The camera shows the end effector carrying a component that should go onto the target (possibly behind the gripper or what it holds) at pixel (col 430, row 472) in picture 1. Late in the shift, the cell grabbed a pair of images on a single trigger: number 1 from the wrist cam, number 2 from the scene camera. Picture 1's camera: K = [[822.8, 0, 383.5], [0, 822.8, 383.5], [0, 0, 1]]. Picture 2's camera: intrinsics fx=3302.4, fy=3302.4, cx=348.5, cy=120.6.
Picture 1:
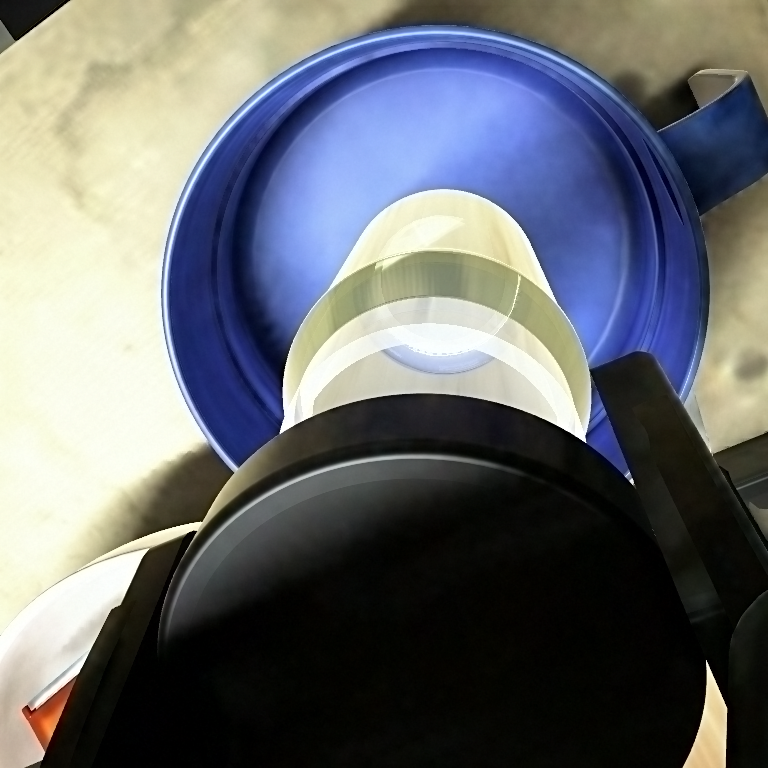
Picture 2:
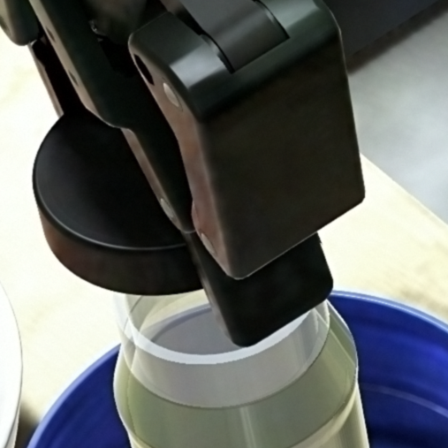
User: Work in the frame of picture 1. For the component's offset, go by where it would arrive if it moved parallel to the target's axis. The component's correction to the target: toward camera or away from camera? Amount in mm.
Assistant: Toward camera, 4 mm.

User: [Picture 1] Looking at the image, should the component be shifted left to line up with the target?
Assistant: Yes
